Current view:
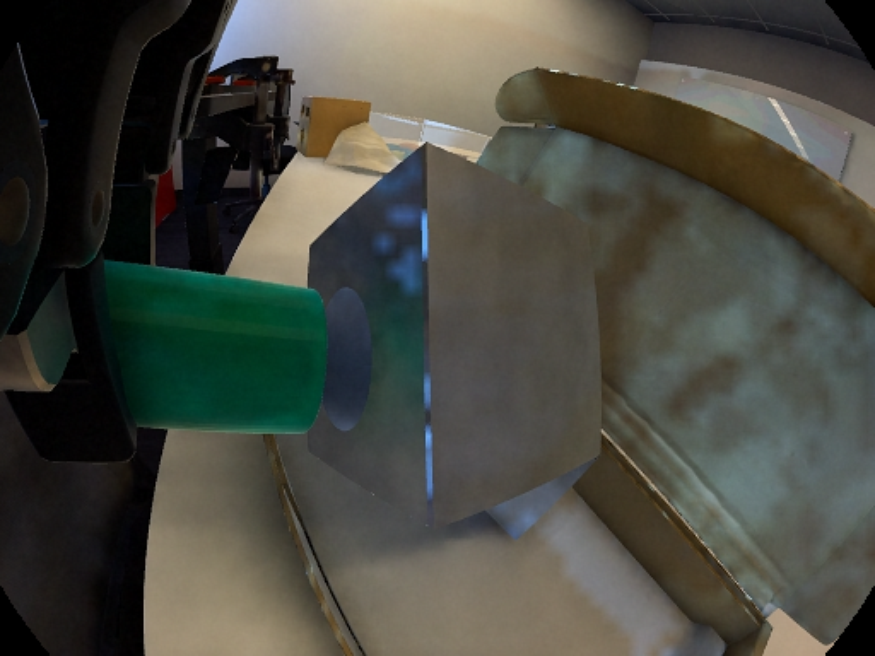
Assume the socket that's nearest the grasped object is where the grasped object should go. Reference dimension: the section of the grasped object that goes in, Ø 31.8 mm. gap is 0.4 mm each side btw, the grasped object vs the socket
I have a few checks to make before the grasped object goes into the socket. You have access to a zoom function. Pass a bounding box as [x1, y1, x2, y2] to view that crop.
[20, 140, 420, 540]
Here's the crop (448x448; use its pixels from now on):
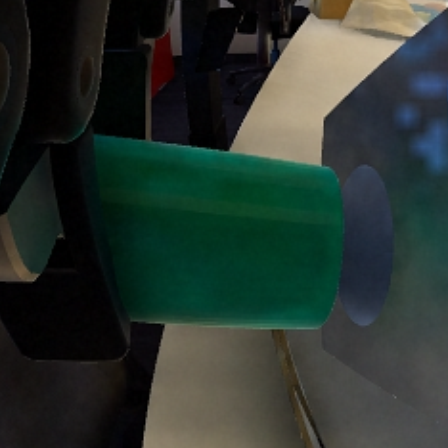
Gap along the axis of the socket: 8.1 mm
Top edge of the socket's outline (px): (358, 166)
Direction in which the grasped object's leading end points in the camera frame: [0.80, 0.11, 0.59]
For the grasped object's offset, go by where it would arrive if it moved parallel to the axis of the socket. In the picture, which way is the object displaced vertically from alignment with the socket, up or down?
Down
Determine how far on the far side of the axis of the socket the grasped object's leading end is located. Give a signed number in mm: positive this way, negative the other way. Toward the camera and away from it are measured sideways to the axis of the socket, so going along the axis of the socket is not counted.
0.5
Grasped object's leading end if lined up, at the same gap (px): (319, 245)
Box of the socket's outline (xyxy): [332, 165, 393, 325]
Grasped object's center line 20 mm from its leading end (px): (217, 239)
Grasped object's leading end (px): (318, 248)
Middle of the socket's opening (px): (357, 245)
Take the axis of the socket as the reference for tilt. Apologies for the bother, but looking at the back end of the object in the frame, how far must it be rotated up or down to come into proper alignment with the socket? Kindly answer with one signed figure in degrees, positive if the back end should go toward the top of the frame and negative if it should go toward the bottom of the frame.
-3.5°
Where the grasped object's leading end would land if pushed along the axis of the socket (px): (356, 248)
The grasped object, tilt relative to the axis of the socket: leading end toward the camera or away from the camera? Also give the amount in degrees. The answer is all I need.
1.2° toward
